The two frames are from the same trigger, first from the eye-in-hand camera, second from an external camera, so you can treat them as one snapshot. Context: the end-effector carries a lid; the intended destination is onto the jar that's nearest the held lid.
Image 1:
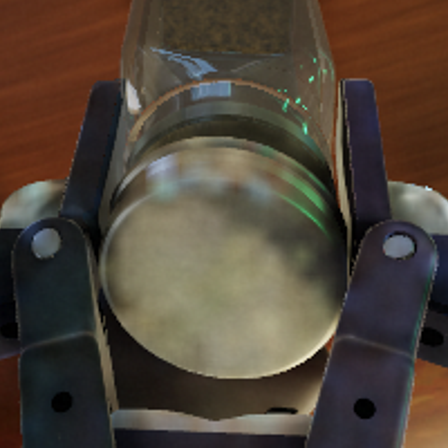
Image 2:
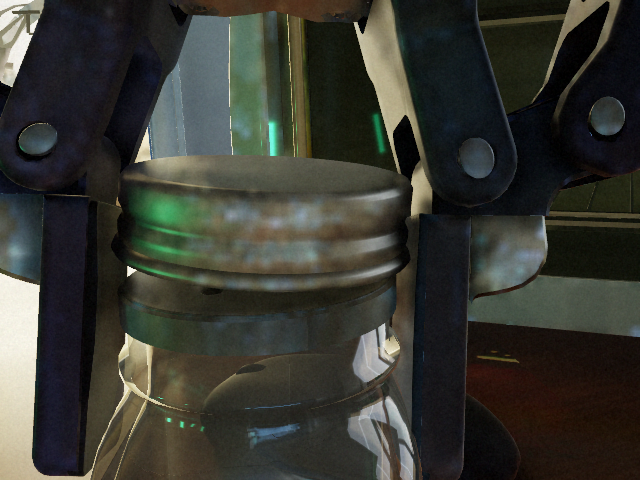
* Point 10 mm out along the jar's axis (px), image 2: (253, 205)
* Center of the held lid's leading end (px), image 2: (261, 247)
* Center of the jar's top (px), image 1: (229, 213)
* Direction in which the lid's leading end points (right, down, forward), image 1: [0.05, -0.43, 0.90]
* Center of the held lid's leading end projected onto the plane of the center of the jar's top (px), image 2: (262, 263)
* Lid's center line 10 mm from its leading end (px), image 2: (262, 183)
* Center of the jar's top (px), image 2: (258, 271)

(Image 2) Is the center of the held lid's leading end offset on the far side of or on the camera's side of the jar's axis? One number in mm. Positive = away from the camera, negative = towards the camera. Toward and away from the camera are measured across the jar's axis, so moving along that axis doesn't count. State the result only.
4.5
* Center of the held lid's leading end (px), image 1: (228, 241)
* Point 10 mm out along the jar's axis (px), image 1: (231, 249)
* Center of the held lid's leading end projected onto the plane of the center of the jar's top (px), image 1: (227, 232)

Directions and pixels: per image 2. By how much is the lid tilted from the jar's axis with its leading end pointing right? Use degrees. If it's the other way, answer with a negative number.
-4.7

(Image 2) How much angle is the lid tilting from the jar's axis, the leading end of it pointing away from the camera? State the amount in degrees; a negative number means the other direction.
1.5

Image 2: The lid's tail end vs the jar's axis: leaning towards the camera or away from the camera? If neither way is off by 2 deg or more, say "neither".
neither
